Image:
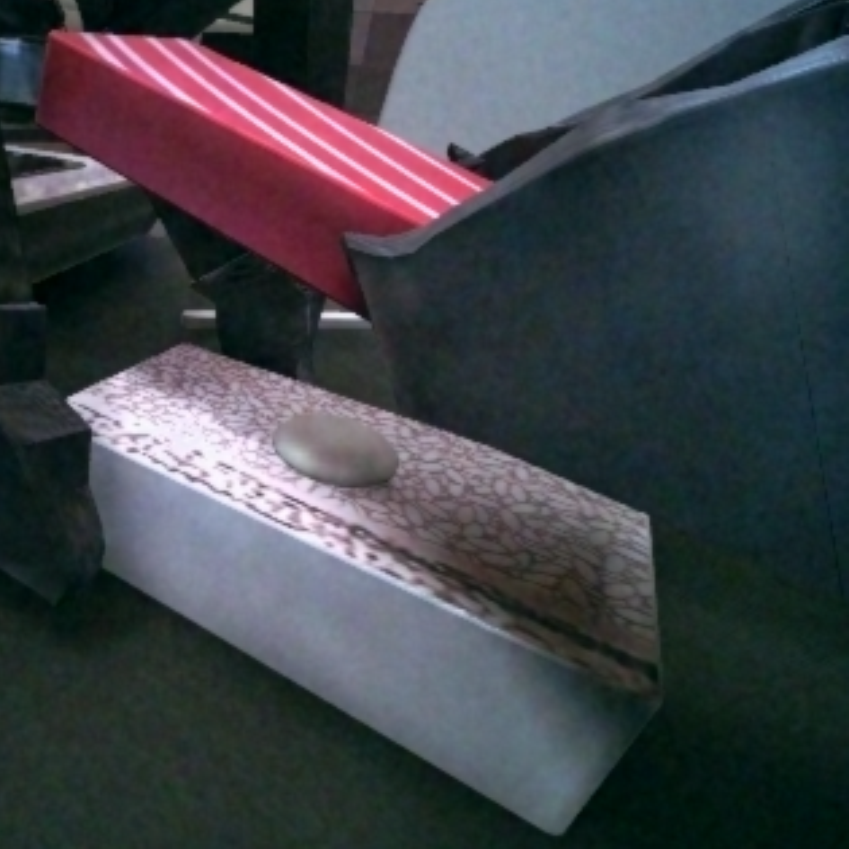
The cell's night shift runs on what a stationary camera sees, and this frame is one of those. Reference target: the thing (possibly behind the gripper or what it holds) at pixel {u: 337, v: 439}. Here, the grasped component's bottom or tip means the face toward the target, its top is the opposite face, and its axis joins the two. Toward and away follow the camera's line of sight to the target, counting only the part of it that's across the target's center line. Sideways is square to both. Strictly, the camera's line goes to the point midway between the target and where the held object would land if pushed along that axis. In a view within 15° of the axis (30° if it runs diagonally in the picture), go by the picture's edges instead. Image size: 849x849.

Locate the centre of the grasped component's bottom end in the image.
(358,258)
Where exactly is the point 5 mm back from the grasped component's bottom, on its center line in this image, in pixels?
(380,215)
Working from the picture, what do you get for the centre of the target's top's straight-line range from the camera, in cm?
8.1 cm
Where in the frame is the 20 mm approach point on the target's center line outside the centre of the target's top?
(378,286)
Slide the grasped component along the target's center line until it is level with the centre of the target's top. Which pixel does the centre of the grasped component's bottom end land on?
(312,441)
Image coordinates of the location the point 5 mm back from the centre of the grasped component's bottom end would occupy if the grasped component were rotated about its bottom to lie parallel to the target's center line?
(370,210)
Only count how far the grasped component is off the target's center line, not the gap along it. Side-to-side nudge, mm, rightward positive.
2.9 mm
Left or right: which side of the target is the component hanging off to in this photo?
left
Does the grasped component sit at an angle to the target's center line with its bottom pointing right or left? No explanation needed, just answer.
Left
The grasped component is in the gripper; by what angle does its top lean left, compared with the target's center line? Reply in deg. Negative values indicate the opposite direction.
-13.4
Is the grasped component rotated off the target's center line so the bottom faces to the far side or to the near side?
Far side
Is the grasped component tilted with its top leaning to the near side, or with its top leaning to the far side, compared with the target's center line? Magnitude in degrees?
8.2° to the near side
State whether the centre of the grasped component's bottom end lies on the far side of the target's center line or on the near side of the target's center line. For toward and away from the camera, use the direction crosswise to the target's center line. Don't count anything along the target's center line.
Near side
